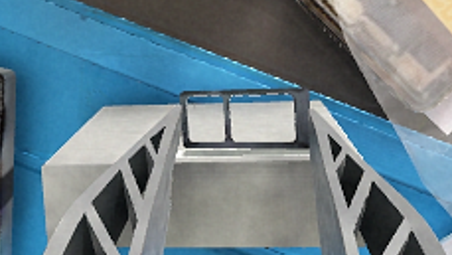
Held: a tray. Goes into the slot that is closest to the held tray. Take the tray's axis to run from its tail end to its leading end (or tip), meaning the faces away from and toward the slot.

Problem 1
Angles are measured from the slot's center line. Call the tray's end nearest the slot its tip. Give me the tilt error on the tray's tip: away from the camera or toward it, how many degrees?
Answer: Toward the camera, 14°
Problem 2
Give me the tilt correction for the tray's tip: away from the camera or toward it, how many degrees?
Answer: Away from the camera, 14°
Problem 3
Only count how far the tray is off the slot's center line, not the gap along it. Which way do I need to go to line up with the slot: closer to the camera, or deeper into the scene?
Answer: Deeper into the scene.
